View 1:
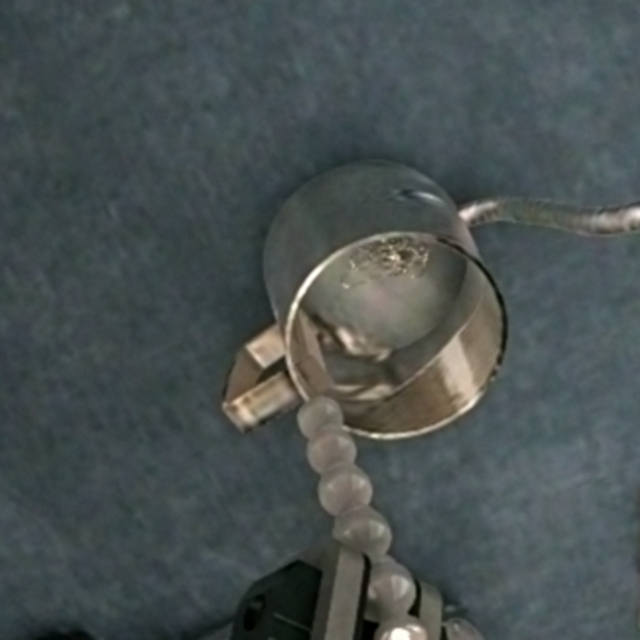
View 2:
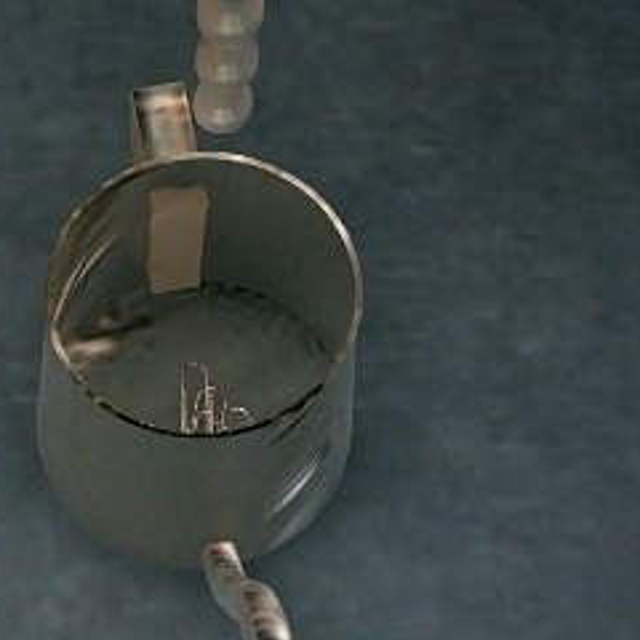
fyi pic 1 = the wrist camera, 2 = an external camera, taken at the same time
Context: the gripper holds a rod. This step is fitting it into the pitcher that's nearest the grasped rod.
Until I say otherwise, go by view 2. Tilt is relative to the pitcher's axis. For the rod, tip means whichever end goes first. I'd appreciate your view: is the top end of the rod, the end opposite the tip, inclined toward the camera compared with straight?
Yes

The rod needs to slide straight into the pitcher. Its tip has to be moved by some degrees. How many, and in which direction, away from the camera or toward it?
6 degrees, toward the camera.

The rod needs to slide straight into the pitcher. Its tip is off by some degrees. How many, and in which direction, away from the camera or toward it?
6 degrees, away from the camera.

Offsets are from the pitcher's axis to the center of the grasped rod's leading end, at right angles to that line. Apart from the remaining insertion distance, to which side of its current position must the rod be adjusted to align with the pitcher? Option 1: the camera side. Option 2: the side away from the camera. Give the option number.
1

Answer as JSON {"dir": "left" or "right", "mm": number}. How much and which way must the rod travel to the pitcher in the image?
{"dir": "left", "mm": 1.4}

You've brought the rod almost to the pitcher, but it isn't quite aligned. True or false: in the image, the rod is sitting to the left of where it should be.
False
